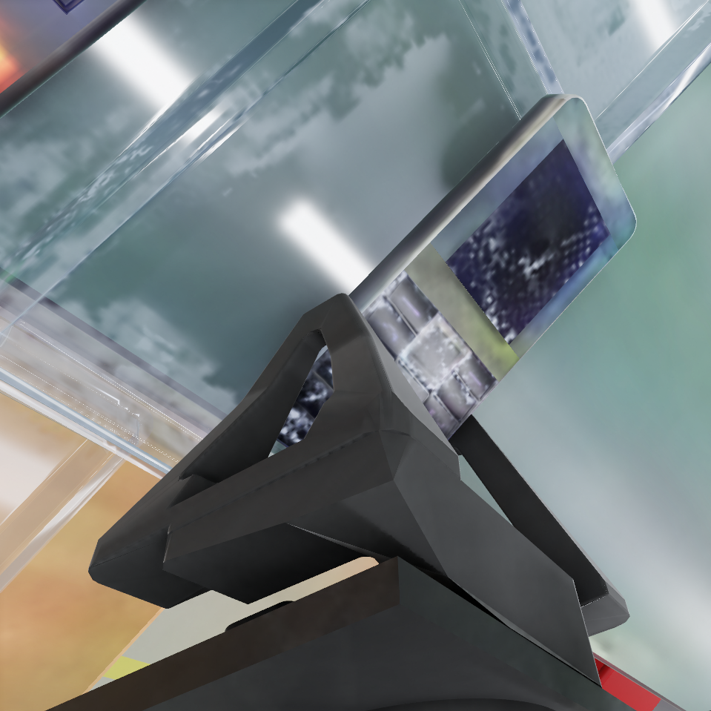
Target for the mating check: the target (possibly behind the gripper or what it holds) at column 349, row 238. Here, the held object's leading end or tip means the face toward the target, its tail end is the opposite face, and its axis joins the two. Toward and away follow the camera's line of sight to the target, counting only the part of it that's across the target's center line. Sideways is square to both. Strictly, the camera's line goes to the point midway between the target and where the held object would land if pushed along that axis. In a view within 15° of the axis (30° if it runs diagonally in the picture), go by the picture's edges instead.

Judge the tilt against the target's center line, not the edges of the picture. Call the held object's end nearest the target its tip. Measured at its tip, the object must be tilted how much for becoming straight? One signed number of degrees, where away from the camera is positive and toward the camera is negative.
+2°

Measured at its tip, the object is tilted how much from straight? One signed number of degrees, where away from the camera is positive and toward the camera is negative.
-2°

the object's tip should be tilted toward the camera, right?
no

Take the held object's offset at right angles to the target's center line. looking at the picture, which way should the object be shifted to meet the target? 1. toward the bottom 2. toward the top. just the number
2

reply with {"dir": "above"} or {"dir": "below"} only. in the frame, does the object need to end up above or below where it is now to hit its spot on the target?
{"dir": "above"}

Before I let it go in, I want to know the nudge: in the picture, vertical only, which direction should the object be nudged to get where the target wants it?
Up

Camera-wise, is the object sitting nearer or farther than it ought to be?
farther

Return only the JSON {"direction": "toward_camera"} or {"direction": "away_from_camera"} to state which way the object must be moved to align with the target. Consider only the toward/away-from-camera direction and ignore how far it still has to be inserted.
{"direction": "toward_camera"}
